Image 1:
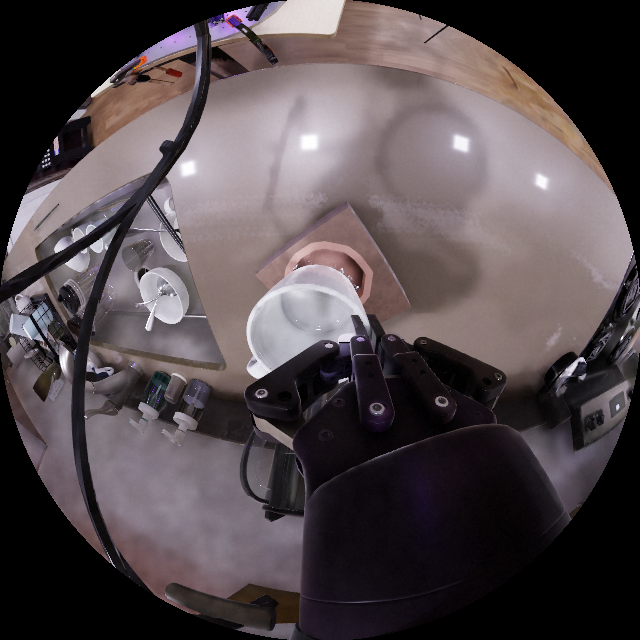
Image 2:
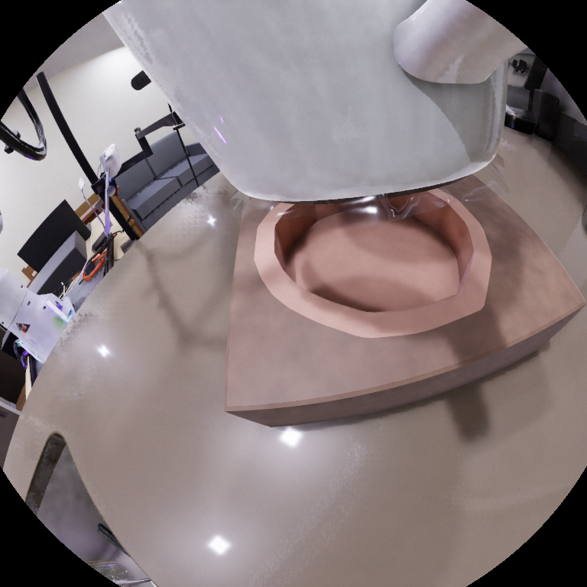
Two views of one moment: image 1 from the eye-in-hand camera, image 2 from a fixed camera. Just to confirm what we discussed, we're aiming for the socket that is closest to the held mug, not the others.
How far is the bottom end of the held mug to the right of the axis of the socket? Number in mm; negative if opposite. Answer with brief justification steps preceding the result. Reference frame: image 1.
Leading end at [317, 300], socket at [328, 284]
Gap along the axis ≈ 32.9 mm
Pushed straight in, it lands at [320, 283]
Its miss has a component of 7.7 px left
Scale that way ≈ 0.93 px/mm
Offset = 7.7 / 0.93 = 8.3 mm
Final answer: -8.3
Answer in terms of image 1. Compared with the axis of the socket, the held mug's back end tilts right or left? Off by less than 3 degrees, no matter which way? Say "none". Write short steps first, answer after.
Leading end at [317, 300]
50 mm back along its center line: [311, 329]
If it were straight, that would be at [312, 336]
The difference has a component of 1.5 px left
At about 1.3 px/mm, that's 1.5 / 1.3 = 1.2 mm
Its back end leans asin(1.2 / 50) = 1° that way, so its leading end points right
Final answer: none
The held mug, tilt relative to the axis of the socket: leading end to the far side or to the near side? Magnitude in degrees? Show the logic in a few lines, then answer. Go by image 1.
If it were straight, the held mug would be seen about 34° from end-on
It's seen about 27° from end-on
Its back end leans 34 - 27 = 7° to the near side, so its leading end points to the far side
Final answer: far side, 7 degrees
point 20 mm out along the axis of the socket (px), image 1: [327, 294]
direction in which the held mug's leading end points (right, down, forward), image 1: [0.08, -0.52, 0.85]
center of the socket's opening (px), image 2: [376, 223]
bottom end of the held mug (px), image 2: [364, 149]
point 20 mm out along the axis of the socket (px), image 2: [376, 177]
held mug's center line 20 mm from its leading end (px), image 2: [346, 83]
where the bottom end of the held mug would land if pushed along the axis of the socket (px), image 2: [367, 235]
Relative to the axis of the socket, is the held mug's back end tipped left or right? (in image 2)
left
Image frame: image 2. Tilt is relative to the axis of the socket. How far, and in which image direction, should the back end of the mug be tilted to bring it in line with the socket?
8° to the right
